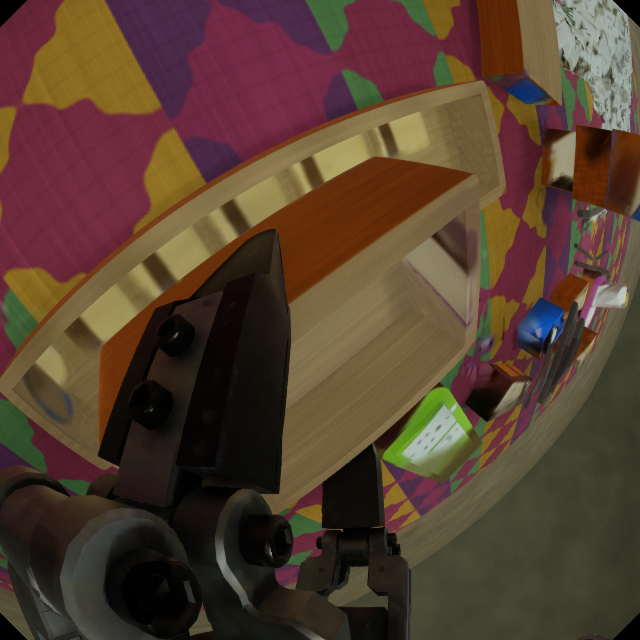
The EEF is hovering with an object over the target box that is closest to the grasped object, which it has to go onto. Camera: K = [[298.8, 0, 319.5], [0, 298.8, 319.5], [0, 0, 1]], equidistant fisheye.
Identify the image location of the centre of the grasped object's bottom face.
(291, 320)

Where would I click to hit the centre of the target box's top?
(289, 251)

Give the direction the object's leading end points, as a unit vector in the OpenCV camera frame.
[-0.53, -0.48, 0.70]

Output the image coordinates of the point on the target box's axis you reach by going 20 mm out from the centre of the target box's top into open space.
(308, 265)

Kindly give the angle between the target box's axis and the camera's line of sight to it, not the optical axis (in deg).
24

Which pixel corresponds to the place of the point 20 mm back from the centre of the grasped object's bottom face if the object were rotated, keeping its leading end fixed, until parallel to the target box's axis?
(315, 349)

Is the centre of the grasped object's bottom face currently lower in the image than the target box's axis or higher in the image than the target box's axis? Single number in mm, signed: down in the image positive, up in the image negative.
+18.3

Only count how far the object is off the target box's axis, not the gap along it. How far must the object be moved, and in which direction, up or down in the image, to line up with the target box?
18.3 mm up

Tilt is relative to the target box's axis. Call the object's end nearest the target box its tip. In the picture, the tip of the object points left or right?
left

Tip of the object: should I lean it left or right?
Right.

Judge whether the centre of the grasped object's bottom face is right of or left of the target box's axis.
Left

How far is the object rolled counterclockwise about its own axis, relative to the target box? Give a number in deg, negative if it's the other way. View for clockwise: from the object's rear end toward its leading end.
0

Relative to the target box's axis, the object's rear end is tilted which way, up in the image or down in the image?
Down

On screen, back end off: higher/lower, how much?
Lower, 5°
